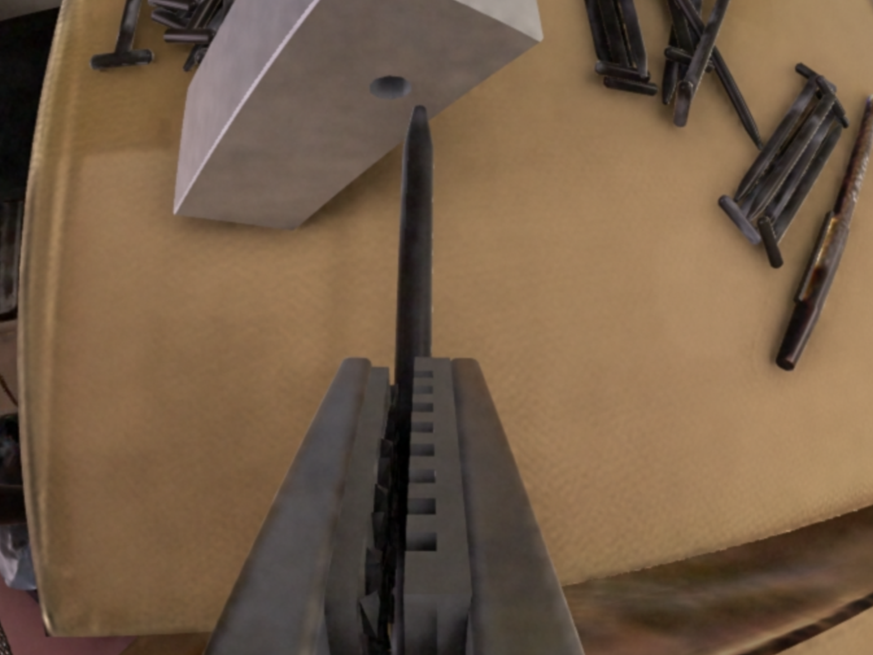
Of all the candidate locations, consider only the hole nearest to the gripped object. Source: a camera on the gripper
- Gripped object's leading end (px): [419, 106]
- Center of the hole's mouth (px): [390, 87]
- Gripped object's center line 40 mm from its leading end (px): [413, 341]
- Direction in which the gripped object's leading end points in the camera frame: [0.01, -0.98, 0.20]
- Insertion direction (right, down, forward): [-0.05, -1.00, 0.08]
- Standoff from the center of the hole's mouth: 3.7 mm
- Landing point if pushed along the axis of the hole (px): [418, 88]
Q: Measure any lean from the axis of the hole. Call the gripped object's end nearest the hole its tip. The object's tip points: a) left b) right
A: b
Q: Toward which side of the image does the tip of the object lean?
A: Right
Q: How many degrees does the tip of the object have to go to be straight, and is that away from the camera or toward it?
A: 7°, toward the camera
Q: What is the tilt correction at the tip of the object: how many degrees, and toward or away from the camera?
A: 7° toward the camera
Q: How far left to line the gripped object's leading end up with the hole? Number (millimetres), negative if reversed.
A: +4.6
